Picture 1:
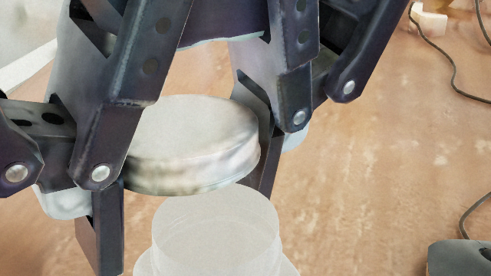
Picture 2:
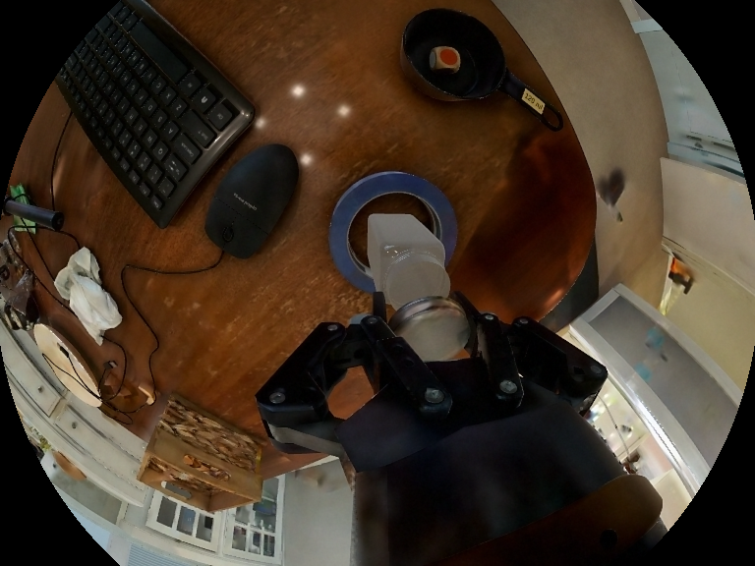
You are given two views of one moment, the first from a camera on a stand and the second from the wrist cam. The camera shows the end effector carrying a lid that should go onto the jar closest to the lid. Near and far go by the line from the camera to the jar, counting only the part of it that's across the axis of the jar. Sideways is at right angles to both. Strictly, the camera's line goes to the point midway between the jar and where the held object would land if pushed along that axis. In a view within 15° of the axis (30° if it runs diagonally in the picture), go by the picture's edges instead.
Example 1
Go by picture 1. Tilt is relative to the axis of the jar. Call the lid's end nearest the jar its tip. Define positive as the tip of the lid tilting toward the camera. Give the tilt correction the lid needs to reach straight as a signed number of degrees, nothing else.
-7
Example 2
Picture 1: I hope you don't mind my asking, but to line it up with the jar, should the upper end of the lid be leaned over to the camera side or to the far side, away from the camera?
Camera side
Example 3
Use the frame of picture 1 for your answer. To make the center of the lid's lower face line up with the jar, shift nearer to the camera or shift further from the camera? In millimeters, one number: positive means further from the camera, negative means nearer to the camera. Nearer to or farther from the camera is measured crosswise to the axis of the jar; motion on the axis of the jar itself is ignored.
-12.9
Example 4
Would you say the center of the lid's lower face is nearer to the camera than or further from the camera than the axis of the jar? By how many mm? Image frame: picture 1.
Further, 12.9 mm
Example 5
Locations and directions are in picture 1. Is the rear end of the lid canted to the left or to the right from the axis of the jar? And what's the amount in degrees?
0°
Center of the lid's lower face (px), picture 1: [182, 155]
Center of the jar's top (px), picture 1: [215, 220]
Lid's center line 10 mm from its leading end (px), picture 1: [180, 124]
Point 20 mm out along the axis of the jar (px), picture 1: [213, 164]
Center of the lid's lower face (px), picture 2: [426, 328]
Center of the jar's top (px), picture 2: [420, 291]
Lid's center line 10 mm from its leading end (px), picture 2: [430, 341]
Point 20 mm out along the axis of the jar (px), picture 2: [430, 310]
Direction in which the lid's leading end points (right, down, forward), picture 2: [-0.07, -0.56, 0.83]
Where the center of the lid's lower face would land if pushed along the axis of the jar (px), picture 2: [420, 313]
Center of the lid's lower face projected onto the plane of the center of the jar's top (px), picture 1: [185, 194]
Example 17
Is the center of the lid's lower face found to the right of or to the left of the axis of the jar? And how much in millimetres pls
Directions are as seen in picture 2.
Left, 6.0 mm
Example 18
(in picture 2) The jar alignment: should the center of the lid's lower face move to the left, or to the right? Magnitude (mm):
Right, 6.0 mm
